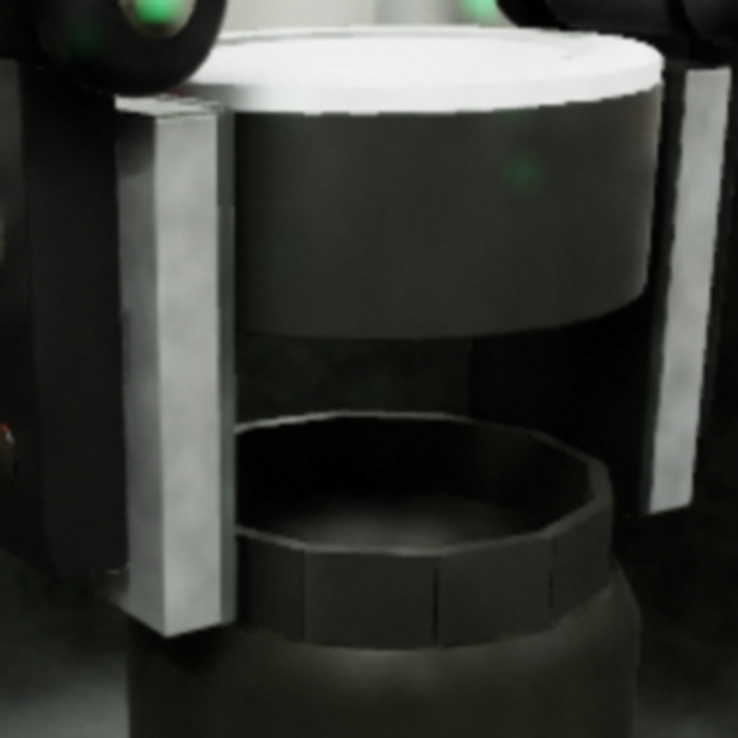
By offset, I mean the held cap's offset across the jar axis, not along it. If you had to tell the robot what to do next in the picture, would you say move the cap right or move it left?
I'd say move it right.
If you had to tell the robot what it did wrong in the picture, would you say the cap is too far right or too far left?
I'd say it's too far left.
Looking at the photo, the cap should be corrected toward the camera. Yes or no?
Yes
